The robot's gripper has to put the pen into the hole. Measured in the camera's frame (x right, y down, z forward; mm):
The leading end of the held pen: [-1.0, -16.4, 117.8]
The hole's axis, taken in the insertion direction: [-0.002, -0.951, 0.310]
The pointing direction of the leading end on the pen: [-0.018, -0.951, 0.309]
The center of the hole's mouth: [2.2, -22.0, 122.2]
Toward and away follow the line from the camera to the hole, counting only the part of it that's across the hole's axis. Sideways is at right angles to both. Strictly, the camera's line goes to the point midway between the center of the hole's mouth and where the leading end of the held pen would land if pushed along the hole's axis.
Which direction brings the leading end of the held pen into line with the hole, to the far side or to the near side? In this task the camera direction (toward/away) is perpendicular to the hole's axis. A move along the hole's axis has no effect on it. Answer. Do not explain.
far side
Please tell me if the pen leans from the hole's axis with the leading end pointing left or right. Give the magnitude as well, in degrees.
left, 1°
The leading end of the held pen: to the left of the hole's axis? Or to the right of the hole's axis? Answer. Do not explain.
left
